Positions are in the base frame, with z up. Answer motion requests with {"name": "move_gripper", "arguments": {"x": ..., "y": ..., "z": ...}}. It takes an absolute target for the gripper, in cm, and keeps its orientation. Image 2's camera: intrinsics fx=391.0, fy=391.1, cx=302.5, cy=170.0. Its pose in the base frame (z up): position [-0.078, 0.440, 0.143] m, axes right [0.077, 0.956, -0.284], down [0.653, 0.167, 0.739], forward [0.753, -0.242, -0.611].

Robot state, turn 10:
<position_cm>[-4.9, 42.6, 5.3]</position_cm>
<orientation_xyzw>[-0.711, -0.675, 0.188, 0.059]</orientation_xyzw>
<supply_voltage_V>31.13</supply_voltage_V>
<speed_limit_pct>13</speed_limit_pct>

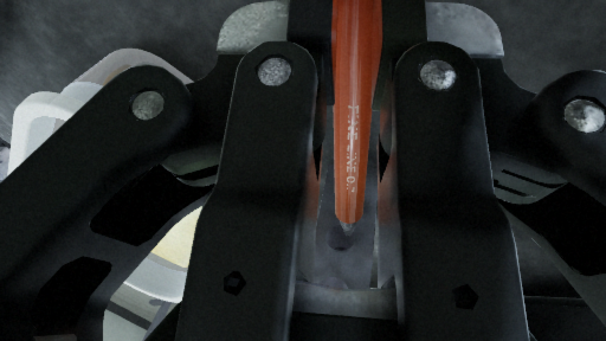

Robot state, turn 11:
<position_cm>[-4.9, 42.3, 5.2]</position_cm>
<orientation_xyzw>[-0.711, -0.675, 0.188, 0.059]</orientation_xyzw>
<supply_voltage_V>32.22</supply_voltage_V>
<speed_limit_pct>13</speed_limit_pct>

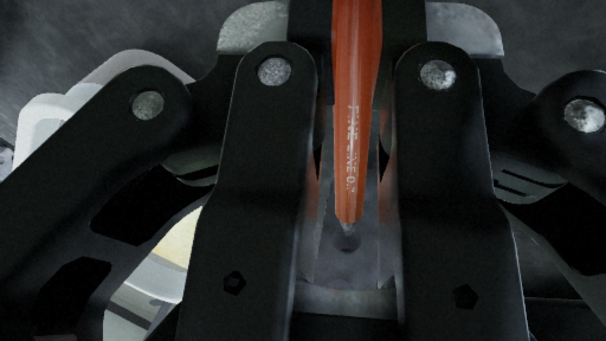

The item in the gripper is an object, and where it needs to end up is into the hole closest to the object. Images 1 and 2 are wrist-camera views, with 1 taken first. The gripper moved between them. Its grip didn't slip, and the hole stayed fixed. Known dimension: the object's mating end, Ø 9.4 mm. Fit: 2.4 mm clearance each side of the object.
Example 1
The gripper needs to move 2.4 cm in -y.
{"name": "move_gripper", "arguments": {"x": -4.9, "y": 39.9, "z": 5.2}}

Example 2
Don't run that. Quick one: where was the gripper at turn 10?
[-4.9, 42.6, 5.3]
